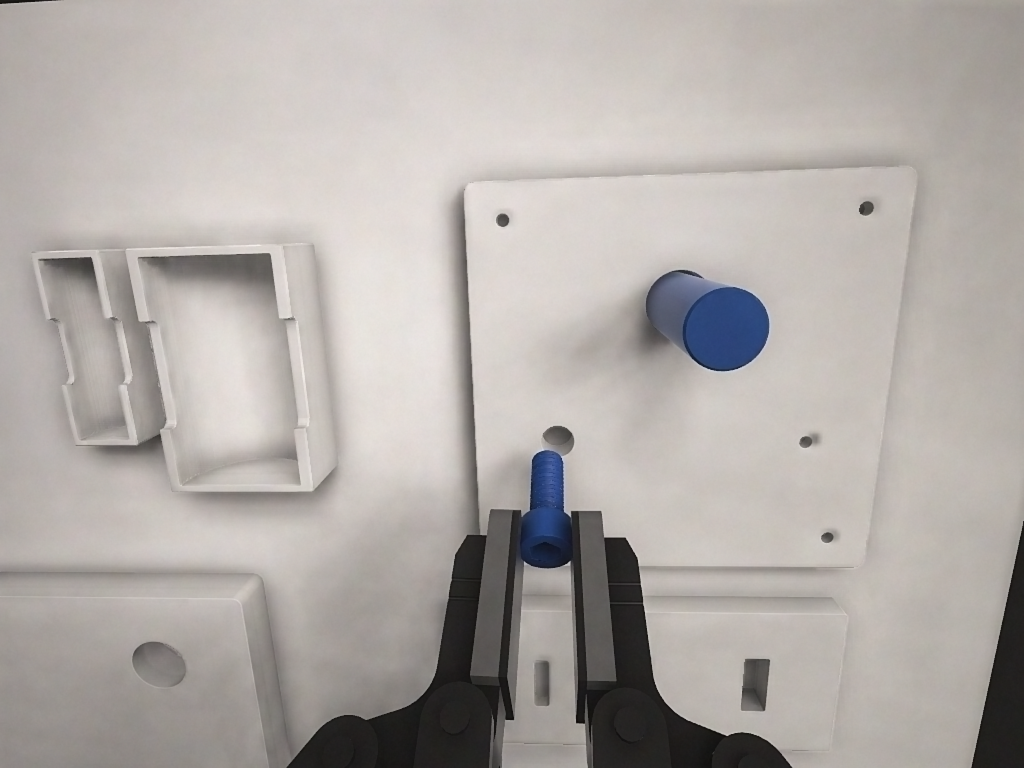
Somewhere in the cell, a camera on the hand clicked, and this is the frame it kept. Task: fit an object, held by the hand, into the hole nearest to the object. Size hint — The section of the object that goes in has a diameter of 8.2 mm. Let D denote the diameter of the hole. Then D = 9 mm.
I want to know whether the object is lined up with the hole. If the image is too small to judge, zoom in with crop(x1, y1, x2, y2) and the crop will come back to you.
crop(460, 400, 620, 560)
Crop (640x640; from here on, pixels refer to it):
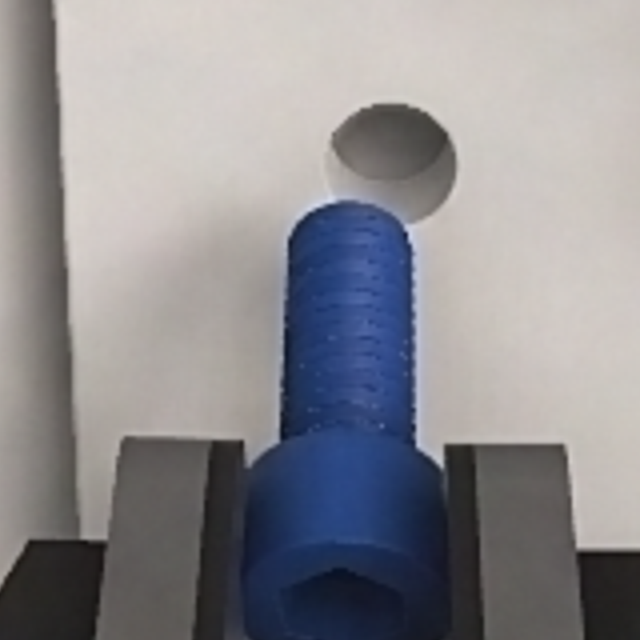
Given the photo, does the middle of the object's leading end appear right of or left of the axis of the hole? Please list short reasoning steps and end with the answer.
Leading end at (350, 245), hole at (390, 167)
Gap along the axis ≈ 10.4 mm
Pushed straight in, it lands at (350, 189)
Its miss has a component of 41.0 px left
Scale that way ≈ 14.24 px/mm
Offset = 41.0 / 14.24 = 2.9 mm
=> Left
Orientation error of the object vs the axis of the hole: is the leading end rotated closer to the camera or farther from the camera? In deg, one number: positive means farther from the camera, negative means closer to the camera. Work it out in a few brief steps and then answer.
Leading end at (350, 245)
20 mm back along its center line: (346, 492)
If it were straight, that would be at (351, 377)
The difference has a component of 129.4 px farther from the camera
At about 15.64 px/mm, that's 129.4 / 15.64 = 8.3 mm
Its back end leans asin(8.3 / 20) = 25° that way, so its leading end points closer to the camera
=> -25
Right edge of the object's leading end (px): (413, 245)
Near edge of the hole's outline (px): (388, 105)
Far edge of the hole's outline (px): (392, 228)
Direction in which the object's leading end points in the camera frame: [0.06, -0.63, 0.78]
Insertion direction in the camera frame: [0.06, -0.25, 0.97]
